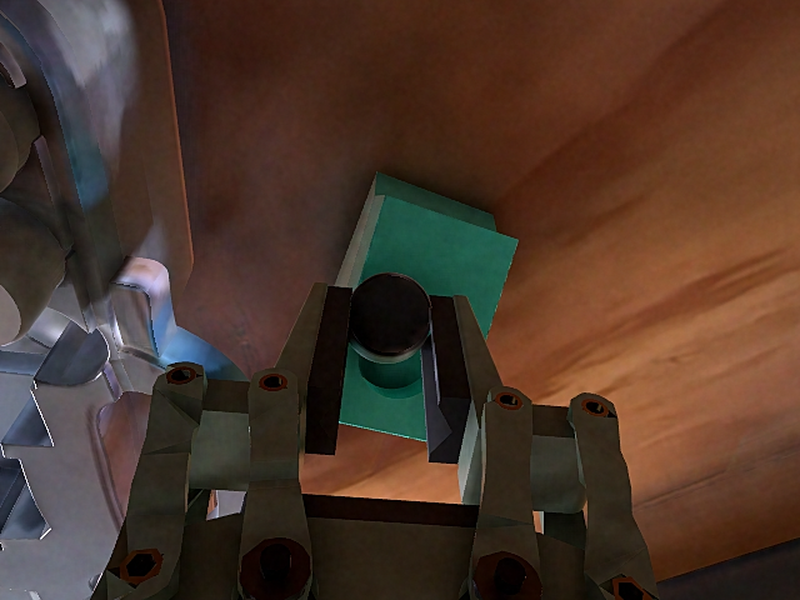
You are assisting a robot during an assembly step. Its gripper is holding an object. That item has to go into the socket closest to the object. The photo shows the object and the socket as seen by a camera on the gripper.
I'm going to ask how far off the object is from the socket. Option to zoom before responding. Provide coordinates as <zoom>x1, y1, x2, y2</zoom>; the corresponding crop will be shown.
<zoom>240, 160, 580, 500</zoom>
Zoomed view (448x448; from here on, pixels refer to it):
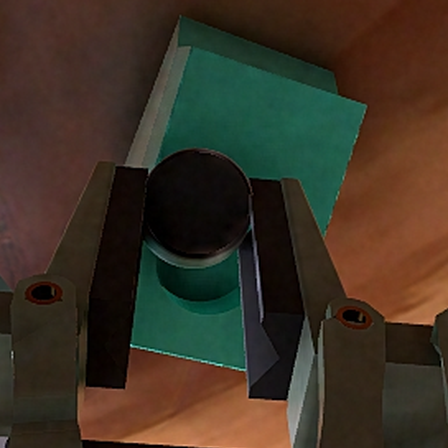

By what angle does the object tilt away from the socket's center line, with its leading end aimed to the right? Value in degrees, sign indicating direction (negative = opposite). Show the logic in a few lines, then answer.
Leading end at (193, 210)
10 mm back along its center line: (195, 206)
If it were straight, that would be at (202, 218)
The difference has a component of 6.2 px to the left
At about 4.14 px/mm, that's 6.2 / 4.14 = 1.5 mm
Its back end leans asin(1.5 / 10) = 9° that way, so its leading end points to the right
Answer: 9

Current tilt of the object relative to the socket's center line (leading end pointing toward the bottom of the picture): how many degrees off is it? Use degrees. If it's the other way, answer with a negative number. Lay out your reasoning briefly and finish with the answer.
Leading end at (193, 210)
10 mm back along its center line: (195, 206)
If it were straight, that would be at (202, 218)
The difference has a component of 11.9 px toward the top of the picture
At about 4.15 px/mm, that's 11.9 / 4.15 = 2.9 mm
Its back end leans asin(2.9 / 10) = 17° that way, so its leading end points toward the bottom of the picture
Answer: 17

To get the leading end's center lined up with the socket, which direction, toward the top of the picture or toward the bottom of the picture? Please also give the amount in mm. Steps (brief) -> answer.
Leading end at (193, 210), socket at (212, 259)
Gap along the axis ≈ 17.1 mm
Pushed straight in, it lands at (180, 198)
Its miss has a component of 62.7 px toward the top of the picture
Scale that way ≈ 3.56 px/mm
Offset = 62.7 / 3.56 = 17.6 mm
Answer: 17.6 mm down

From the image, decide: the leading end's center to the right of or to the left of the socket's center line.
left

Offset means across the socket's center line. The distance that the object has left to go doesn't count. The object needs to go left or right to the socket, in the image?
Right
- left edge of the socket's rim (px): (155, 262)
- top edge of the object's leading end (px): (192, 153)
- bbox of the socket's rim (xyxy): [155, 202, 268, 314]
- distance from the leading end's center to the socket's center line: 19.8 mm
